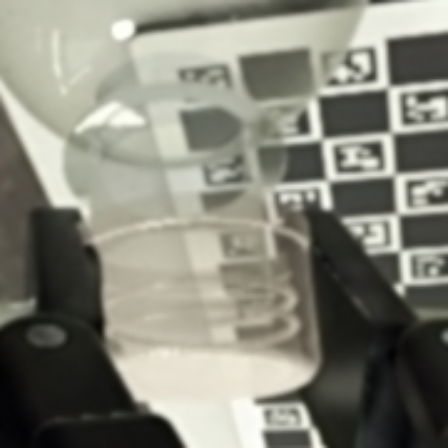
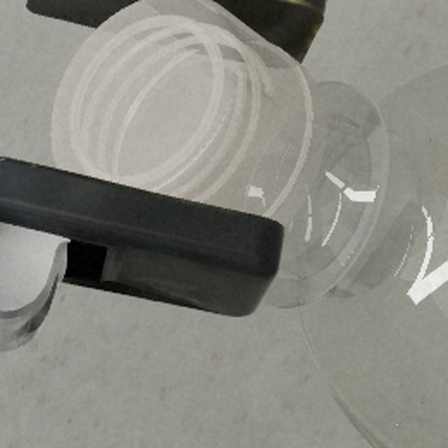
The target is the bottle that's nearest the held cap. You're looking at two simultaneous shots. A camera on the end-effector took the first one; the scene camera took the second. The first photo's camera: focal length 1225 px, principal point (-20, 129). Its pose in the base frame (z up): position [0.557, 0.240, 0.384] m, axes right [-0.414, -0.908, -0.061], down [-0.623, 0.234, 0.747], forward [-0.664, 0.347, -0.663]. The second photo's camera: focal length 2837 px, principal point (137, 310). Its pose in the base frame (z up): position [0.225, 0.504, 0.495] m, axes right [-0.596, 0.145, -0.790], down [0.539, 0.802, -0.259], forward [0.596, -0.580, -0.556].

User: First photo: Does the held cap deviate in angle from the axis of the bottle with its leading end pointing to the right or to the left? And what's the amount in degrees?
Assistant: Left, 0.3°

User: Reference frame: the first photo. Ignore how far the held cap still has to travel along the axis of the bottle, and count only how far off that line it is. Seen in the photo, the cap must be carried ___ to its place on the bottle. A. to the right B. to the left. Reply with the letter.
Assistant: B

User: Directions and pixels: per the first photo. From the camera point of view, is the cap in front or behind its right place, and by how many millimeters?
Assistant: In front, 0.6 mm

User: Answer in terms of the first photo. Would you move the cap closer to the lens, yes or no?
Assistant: No

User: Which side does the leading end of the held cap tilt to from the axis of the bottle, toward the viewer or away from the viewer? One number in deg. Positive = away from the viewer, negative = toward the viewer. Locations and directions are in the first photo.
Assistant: -17.3

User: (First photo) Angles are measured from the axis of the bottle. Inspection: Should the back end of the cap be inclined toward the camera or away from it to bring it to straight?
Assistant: The back end should be inclined 17.3° toward the camera.

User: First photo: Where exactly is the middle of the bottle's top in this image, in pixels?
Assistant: (173, 173)

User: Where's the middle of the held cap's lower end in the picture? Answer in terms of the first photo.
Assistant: (188, 234)

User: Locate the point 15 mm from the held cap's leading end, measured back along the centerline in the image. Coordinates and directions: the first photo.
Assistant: (196, 345)

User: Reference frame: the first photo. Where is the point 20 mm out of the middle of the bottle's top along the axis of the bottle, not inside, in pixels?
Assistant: (180, 293)

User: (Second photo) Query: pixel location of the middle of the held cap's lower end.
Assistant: (225, 156)

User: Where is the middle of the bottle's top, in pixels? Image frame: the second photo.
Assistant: (293, 189)

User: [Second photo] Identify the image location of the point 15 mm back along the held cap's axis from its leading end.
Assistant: (160, 110)

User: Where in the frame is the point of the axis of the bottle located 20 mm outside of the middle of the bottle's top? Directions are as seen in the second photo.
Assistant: (175, 145)

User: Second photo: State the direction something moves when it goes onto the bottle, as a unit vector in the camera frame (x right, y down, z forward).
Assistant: [0.79, 0.26, 0.56]

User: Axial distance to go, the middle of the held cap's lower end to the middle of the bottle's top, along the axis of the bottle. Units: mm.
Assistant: 11.1 mm

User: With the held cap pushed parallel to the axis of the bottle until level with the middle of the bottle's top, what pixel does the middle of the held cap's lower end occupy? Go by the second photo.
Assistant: (290, 180)

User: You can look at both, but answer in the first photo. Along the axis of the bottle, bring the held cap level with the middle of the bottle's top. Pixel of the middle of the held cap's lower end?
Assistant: (184, 170)
